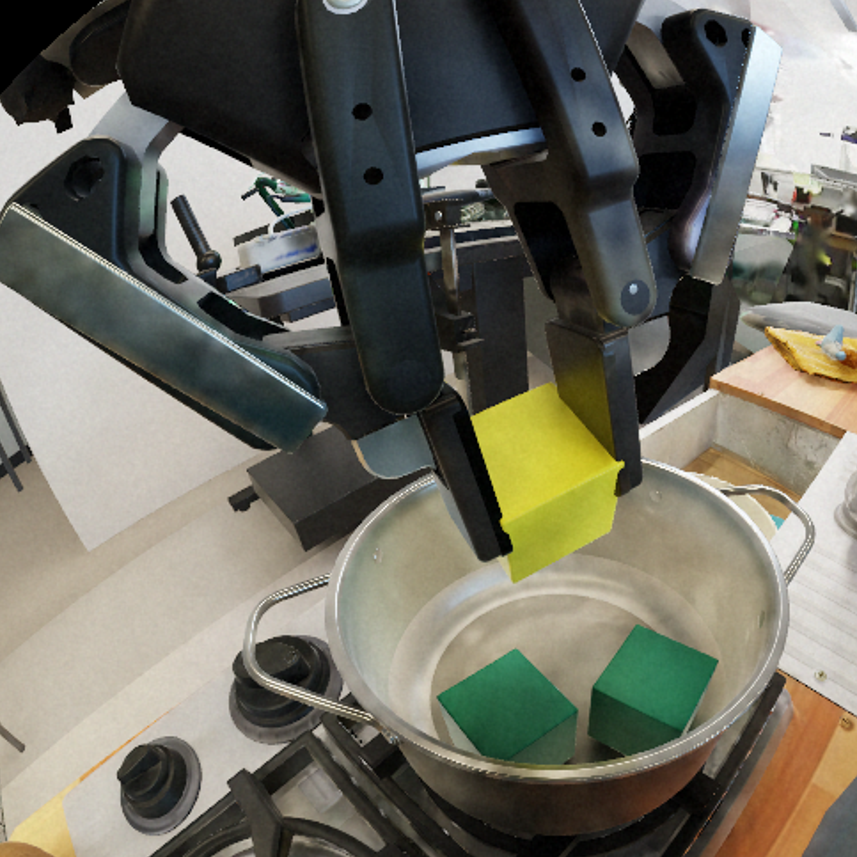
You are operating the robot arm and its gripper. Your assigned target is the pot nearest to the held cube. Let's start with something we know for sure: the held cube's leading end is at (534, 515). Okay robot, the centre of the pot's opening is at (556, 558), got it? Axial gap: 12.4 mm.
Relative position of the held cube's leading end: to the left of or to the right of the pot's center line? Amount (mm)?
Left, 5.6 mm
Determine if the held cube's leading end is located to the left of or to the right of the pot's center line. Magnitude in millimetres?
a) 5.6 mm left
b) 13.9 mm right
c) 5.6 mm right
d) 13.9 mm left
a
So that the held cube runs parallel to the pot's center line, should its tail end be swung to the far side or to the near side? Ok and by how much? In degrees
Far side, 21°
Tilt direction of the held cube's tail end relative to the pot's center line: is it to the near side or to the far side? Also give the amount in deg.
Near side, 21°
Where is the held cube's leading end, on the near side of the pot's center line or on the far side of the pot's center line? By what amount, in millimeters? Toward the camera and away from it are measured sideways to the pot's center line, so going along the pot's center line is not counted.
Far side, 3.3 mm
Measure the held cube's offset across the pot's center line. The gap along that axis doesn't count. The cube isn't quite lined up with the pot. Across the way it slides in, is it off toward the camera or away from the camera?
away
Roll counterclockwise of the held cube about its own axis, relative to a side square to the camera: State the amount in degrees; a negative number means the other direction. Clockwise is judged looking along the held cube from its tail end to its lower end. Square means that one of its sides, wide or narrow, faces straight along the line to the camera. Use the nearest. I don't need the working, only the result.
27
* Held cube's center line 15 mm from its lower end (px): (532, 482)
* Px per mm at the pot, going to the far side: 2.4
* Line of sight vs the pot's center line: 48°
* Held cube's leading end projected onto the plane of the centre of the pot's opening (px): (535, 550)
